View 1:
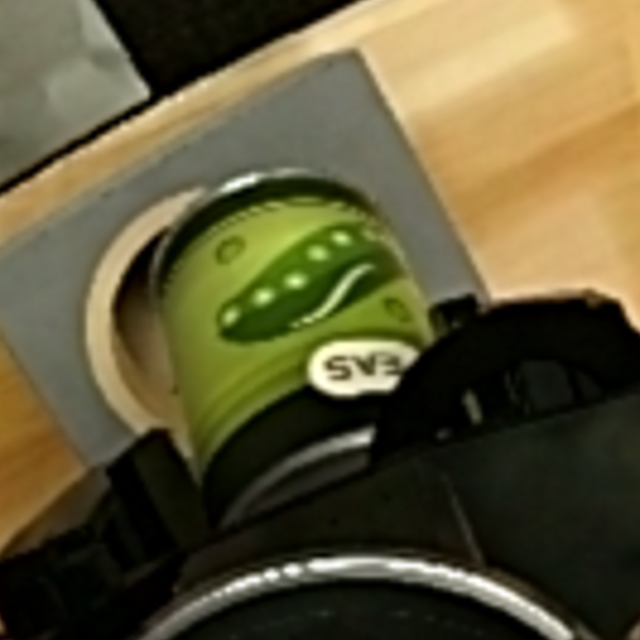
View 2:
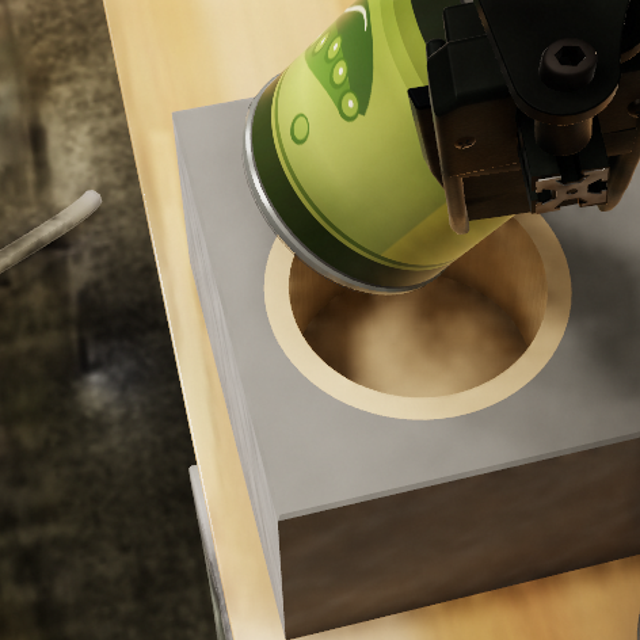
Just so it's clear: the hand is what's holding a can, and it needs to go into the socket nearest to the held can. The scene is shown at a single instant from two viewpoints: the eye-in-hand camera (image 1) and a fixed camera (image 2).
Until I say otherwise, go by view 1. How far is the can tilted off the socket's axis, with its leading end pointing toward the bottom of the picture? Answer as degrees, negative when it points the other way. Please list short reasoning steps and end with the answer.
Leading end at (272, 264)
30 mm back along its center line: (313, 385)
If it were straight, that would be at (294, 292)
The difference has a component of 100.3 px toward the bottom of the picture
At about 6.3 px/mm, that's 100.3 / 6.3 = 15.9 mm
Its back end leans asin(15.9 / 30) = 32° that way, so its leading end points toward the top of the picture
So: -32
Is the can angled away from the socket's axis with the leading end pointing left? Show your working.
Leading end at (272, 264)
30 mm back along its center line: (313, 385)
If it were straight, that would be at (294, 292)
The difference has a component of 21.8 px right
At about 6.39 px/mm, that's 21.8 / 6.39 = 3.4 mm
Its back end leans asin(3.4 / 30) = 7° that way, so its leading end points left
So: Yes
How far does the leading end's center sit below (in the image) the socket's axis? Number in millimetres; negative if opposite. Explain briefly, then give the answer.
Leading end at (272, 264), socket at (227, 326)
Gap along the axis ≈ 16.3 mm
Pushed straight in, it lands at (262, 252)
Its miss has a component of 72.6 px toward the top of the picture
Scale that way ≈ 5.19 px/mm
Offset = 72.6 / 5.19 = 14.0 mm
So: -14.0
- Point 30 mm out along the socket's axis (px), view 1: (240, 361)
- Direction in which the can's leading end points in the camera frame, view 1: [-0.28, -0.75, 0.60]
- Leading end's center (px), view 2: (351, 181)
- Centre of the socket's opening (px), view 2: (418, 285)
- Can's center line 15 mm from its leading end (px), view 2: (401, 139)
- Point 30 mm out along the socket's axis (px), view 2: (424, 184)
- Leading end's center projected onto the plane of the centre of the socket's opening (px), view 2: (351, 235)
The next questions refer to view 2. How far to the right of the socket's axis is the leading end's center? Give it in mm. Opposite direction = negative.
-12.1
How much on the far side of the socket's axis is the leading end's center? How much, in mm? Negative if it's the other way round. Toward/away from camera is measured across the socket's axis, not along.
10.0
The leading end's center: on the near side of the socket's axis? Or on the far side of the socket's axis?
Far side
